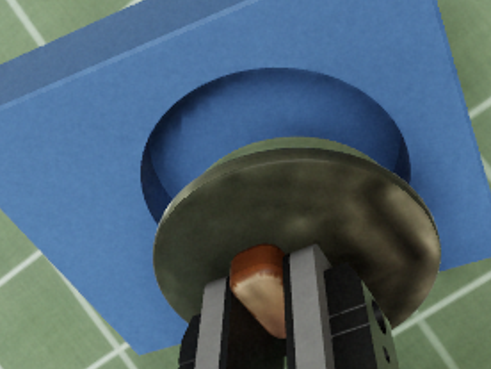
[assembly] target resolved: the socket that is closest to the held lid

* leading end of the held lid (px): (293, 224)
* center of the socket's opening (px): (275, 186)
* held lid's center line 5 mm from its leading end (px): (294, 240)
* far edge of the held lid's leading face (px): (295, 296)
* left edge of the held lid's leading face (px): (185, 228)
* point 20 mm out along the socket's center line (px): (276, 248)
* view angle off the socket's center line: 40°
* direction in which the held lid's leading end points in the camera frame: [0.02, -0.61, 0.79]
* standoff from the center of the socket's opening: 10 mm
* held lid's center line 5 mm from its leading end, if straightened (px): (294, 240)
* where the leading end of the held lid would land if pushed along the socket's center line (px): (291, 194)
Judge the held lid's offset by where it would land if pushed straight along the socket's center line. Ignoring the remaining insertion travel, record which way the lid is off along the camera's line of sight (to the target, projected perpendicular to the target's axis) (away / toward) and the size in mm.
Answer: Away, 3 mm
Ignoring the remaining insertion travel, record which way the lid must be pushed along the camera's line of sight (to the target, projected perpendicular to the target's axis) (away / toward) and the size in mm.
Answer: Toward, 3 mm
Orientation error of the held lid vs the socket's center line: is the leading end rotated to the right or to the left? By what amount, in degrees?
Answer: 0°
